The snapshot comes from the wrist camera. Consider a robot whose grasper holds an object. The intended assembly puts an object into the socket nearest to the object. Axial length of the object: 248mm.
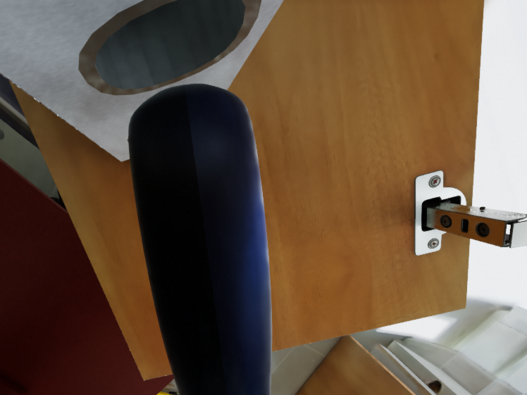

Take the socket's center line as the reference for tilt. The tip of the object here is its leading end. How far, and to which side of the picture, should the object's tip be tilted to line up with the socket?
10° to the left

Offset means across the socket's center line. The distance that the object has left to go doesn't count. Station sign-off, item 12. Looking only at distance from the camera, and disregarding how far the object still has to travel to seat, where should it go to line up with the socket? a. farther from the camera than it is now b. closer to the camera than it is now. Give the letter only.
a

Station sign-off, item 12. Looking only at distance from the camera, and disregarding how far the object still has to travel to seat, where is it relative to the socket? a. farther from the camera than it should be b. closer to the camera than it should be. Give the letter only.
b
